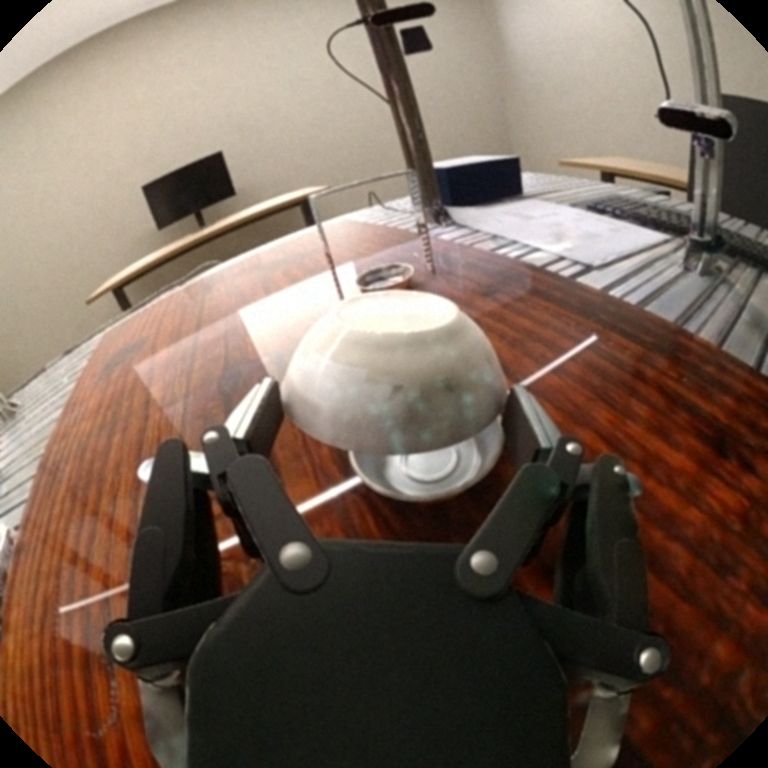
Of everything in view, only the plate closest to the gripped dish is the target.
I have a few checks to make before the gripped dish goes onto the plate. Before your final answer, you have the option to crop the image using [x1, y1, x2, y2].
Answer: [230, 250, 590, 610]
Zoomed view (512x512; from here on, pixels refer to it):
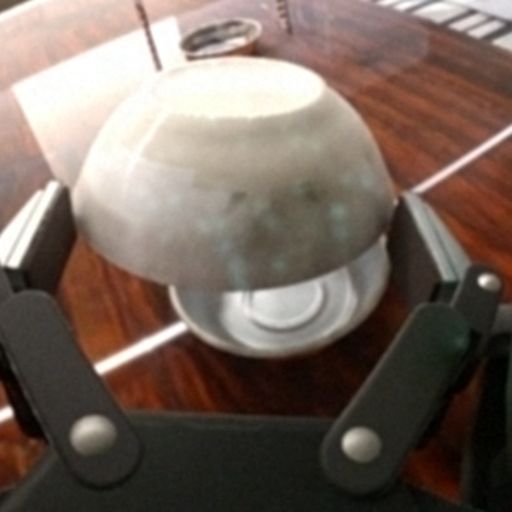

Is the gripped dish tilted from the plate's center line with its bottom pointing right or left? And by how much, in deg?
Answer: 12° left

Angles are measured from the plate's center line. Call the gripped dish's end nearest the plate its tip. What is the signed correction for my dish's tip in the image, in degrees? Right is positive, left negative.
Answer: 12°

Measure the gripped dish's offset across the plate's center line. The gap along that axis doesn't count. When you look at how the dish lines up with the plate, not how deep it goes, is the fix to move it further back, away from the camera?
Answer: No

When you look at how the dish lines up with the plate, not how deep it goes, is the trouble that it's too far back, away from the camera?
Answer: Yes

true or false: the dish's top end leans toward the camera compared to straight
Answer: false

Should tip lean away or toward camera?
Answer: away

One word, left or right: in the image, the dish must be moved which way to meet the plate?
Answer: right

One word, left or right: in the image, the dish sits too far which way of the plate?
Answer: left
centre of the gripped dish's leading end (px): (234, 181)
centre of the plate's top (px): (276, 257)
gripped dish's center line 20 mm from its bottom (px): (235, 122)
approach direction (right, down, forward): [0.21, 0.76, 0.61]
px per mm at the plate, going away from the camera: 2.2
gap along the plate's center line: 29.3 mm
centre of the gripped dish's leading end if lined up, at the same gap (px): (263, 191)
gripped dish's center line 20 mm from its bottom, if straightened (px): (221, 127)
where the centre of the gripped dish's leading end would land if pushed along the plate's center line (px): (251, 246)
